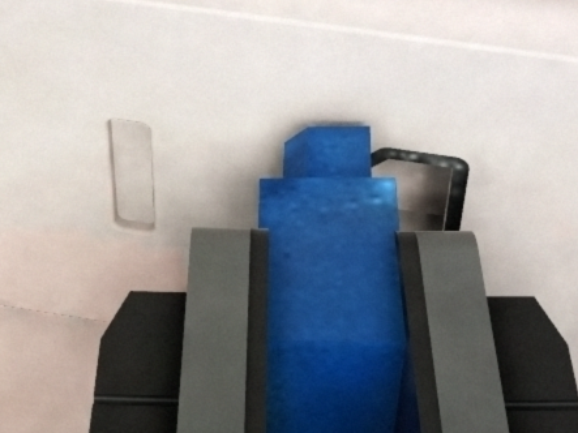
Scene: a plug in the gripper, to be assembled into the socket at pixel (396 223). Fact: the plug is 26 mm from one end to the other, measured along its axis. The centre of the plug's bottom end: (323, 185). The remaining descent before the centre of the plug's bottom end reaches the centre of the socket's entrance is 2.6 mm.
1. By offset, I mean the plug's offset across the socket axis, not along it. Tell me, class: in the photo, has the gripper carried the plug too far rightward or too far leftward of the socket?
It has carried it too far leftward.
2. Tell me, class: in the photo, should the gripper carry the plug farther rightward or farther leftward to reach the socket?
It should carry it farther rightward.
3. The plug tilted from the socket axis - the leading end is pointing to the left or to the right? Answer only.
left
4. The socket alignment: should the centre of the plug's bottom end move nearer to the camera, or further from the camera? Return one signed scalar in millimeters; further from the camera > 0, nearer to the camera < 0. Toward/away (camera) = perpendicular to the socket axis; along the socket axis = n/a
6
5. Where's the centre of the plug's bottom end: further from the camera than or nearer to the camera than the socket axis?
nearer
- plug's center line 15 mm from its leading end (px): (327, 309)
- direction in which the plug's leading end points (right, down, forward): [0.00, -0.65, 0.76]
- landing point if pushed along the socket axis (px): (327, 166)
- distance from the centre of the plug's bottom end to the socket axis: 10 mm
